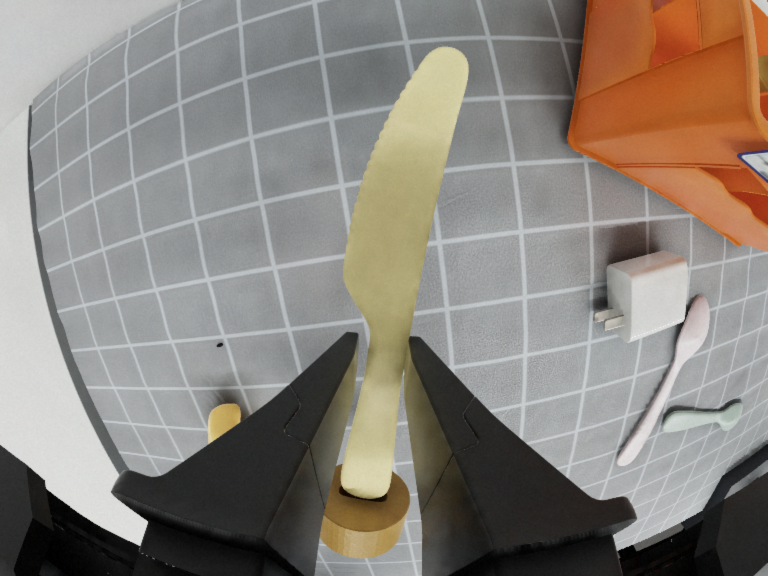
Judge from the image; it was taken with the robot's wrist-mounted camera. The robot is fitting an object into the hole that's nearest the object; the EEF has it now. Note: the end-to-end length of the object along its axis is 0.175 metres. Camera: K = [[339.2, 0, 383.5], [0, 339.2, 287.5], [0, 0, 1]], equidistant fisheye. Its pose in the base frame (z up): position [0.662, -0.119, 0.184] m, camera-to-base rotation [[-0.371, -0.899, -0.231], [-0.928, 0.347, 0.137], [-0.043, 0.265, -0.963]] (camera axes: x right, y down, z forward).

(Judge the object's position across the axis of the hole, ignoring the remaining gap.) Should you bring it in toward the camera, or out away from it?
Out away from it
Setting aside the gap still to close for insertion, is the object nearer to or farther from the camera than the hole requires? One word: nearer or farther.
nearer
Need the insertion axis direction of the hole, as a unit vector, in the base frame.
[-0.88, 0.48, 0.00]
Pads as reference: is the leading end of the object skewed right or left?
Left
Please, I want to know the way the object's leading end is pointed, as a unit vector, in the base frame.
[-0.87, 0.48, -0.14]
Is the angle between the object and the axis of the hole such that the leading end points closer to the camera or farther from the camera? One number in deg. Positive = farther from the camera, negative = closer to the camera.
8.1
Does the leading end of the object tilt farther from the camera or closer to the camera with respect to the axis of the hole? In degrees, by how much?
Farther, 8.1 deg
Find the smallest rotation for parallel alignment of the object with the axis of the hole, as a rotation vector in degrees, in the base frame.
[4, 7, 0]
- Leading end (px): [363, 496]
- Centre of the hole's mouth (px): [363, 493]
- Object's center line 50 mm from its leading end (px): [373, 429]
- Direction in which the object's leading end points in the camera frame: [-0.12, 0.91, 0.40]
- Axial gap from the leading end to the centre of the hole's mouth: 3 mm
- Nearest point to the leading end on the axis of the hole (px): [363, 489]
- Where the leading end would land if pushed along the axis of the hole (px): [362, 499]
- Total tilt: 8.1 deg
